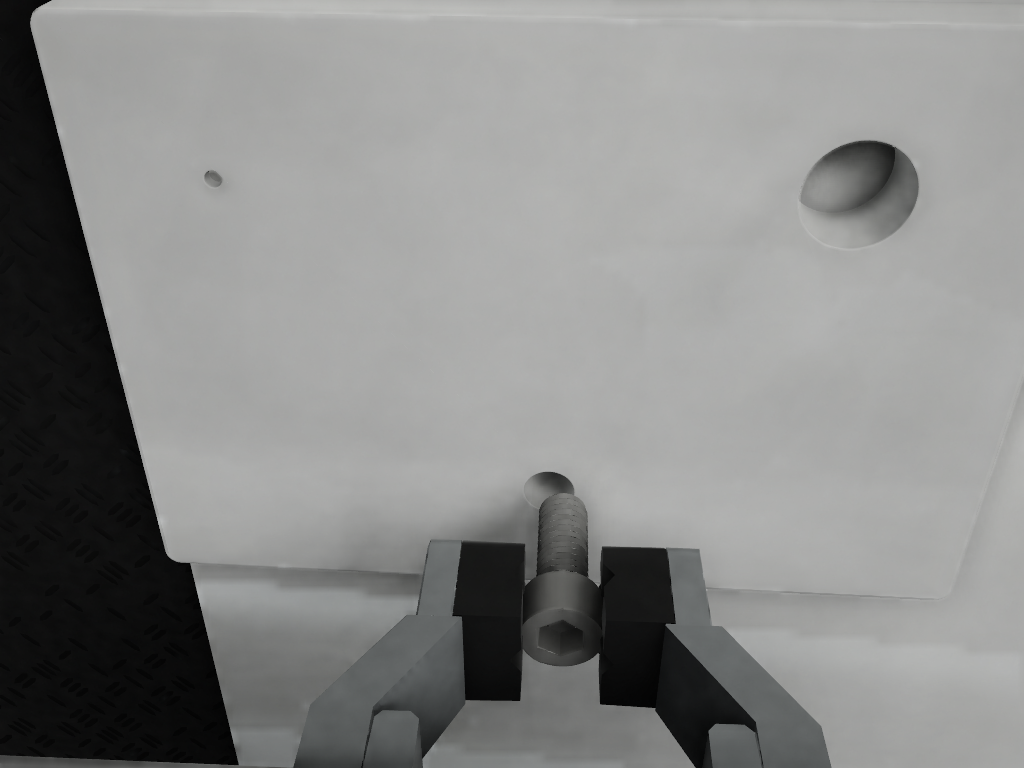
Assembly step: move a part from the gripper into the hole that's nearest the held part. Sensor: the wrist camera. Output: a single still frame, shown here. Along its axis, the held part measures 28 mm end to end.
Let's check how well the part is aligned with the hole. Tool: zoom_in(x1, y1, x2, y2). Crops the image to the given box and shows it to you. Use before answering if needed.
zoom_in(400, 350, 690, 640)
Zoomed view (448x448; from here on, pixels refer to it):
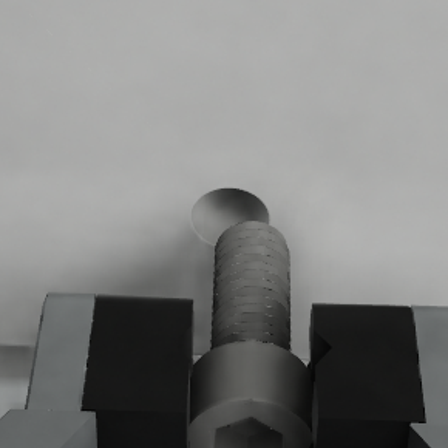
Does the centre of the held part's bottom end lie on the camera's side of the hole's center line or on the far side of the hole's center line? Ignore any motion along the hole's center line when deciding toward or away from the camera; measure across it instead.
camera's side
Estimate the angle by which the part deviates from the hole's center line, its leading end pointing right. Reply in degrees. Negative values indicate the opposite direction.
-1
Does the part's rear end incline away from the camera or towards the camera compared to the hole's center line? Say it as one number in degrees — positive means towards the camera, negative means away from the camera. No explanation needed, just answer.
-1
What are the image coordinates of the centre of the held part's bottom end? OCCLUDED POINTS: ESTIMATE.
(252, 249)
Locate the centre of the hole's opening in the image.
(230, 219)
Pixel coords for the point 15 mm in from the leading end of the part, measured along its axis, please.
(250, 347)
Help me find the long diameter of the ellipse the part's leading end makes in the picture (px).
76
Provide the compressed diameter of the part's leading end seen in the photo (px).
56
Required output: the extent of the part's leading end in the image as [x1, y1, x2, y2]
[214, 220, 290, 277]
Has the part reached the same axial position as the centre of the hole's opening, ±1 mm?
no
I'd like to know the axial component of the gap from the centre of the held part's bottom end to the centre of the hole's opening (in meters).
0.0088
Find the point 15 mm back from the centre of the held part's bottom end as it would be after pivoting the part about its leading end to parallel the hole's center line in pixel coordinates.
(248, 344)
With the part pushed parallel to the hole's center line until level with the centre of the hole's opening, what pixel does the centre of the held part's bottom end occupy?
(254, 199)
